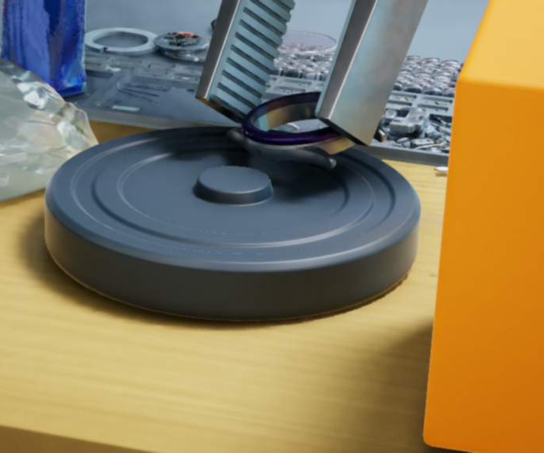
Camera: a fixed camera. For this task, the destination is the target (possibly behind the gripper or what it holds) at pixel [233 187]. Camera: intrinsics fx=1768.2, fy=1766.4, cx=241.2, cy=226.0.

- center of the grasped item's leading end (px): (305, 141)
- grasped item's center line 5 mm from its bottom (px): (303, 126)
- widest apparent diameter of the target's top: 371 px
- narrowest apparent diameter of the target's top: 138 px
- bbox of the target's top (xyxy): [48, 124, 418, 263]
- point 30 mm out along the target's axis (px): (237, 93)
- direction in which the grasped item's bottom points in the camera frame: [0.14, 0.90, 0.41]
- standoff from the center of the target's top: 6.3 mm
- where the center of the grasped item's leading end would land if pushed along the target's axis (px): (304, 159)
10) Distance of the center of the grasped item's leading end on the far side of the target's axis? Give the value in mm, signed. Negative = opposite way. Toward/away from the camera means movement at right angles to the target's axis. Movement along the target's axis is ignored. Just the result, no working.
26.7
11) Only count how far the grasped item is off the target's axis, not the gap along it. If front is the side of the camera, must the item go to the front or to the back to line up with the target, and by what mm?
To the front, 26.7 mm.
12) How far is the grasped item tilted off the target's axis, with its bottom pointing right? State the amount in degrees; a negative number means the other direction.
10
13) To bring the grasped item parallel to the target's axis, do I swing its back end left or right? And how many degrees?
right, 10 deg
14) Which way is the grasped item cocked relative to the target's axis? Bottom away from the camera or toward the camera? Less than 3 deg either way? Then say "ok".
ok
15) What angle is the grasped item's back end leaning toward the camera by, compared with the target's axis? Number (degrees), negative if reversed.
2
